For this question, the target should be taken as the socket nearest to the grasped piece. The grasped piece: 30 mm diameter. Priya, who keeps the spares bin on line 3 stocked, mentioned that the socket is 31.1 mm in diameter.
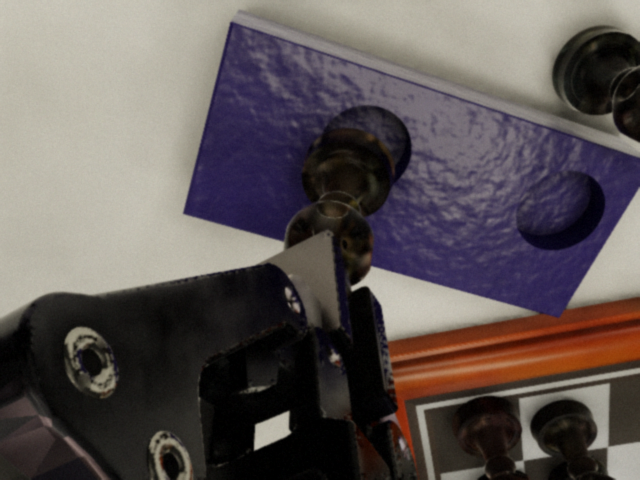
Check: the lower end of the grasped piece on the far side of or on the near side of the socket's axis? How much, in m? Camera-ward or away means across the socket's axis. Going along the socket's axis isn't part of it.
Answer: 0.0030 m to the far side

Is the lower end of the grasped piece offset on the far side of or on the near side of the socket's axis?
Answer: Far side

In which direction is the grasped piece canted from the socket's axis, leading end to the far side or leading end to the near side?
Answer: Near side

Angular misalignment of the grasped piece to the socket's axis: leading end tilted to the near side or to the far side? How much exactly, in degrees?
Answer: 4° to the near side

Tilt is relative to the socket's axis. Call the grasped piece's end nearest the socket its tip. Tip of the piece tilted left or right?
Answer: Right

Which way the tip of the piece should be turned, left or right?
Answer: It should be turned to the left.

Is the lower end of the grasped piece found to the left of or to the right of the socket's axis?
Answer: Left

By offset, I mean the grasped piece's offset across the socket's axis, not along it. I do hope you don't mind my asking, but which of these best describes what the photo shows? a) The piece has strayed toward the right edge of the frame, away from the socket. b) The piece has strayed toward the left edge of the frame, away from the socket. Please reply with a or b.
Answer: b
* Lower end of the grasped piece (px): [349, 168]
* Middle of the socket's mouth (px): [364, 151]
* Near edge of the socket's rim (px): [355, 106]
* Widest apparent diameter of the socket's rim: 94 px
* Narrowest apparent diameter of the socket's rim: 88 px
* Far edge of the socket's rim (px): [373, 193]
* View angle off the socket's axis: 20°
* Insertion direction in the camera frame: [-0.02, -0.47, 0.88]
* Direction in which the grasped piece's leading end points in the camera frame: [0.18, -0.57, 0.80]
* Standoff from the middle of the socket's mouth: 0.0044 m
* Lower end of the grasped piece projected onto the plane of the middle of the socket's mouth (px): [348, 163]
